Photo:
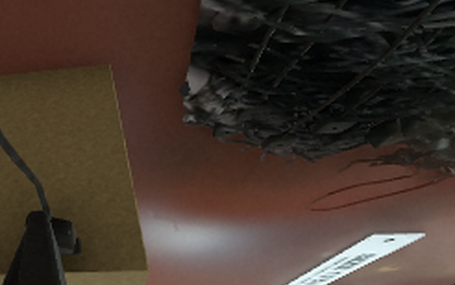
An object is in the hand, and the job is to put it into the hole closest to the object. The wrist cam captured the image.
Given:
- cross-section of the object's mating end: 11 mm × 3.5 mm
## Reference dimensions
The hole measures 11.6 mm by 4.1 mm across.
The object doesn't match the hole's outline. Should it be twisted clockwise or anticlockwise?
anticlockwise
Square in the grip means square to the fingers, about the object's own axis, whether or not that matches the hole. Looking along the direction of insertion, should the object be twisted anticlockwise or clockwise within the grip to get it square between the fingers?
anticlockwise
